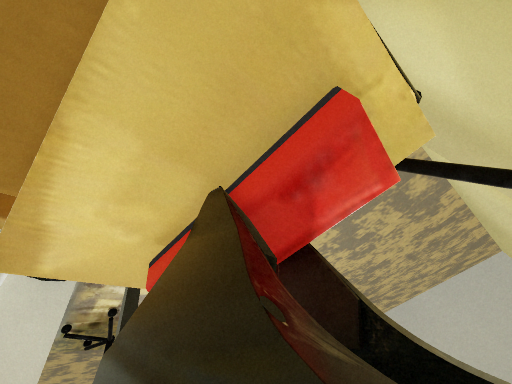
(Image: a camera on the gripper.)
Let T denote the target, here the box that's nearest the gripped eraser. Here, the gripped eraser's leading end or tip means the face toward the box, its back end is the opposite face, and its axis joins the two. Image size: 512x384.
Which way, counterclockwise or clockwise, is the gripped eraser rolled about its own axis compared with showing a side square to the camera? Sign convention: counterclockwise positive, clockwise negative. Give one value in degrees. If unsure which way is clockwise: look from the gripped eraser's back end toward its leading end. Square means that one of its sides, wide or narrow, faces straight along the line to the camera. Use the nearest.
+31.6
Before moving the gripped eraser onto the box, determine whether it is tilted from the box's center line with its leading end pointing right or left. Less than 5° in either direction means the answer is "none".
none
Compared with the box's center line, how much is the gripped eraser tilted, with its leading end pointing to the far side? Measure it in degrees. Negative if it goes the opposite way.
0.0
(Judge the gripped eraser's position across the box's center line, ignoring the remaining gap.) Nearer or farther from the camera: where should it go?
nearer
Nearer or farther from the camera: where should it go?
nearer
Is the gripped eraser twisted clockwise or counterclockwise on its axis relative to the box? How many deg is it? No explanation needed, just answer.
clockwise, 1.3°
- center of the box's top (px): (224, 199)
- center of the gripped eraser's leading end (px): (256, 209)
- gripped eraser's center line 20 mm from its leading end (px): (265, 235)
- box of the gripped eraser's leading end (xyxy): [152, 87, 374, 274]
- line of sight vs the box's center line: 43.6°
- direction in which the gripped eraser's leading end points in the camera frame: [-0.22, -0.66, 0.72]
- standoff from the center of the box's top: 9.5 mm
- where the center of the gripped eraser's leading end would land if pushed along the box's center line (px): (253, 199)
